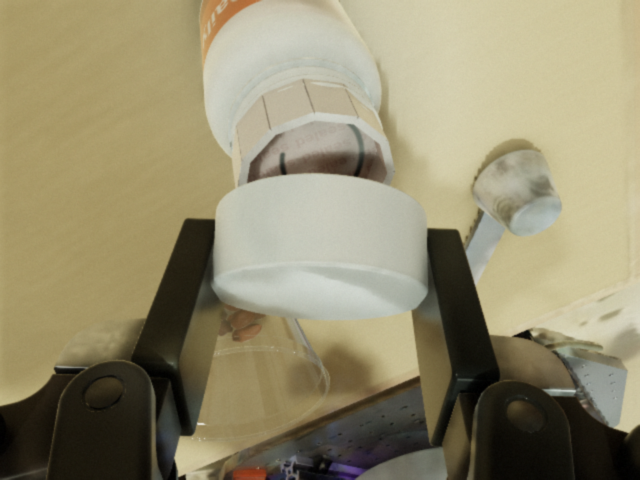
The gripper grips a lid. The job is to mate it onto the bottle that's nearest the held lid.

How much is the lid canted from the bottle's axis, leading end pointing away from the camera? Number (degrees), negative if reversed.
-21

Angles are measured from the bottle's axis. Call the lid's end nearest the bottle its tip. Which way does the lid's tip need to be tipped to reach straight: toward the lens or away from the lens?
Away from the lens, by 21°.

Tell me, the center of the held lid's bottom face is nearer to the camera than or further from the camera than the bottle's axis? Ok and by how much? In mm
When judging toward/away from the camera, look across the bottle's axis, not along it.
Nearer, 2.2 mm

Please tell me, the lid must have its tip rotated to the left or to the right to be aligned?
To the left.

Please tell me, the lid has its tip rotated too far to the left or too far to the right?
Too far to the right.

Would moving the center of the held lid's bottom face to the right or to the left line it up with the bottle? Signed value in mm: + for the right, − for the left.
1.6

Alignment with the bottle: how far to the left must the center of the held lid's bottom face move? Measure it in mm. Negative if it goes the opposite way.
-1.6
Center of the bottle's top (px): (317,183)
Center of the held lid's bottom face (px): (321,221)
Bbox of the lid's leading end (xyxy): [216, 172, 426, 255]
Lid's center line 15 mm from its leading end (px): (318,289)
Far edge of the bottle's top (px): (332,237)
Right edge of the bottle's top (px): (394,160)
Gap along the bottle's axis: 15.0 mm
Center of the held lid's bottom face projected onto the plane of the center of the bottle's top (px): (308,178)
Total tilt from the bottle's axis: 27 degrees
